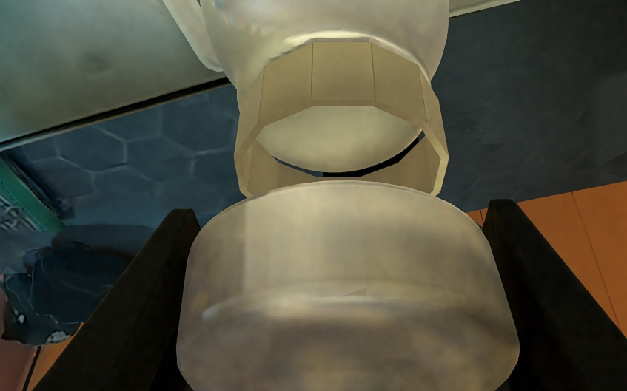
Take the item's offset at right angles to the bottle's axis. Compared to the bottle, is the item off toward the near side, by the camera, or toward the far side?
Toward the near side, 6 mm.

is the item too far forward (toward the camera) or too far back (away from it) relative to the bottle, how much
too far forward, 6 mm

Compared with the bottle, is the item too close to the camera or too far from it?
Too close
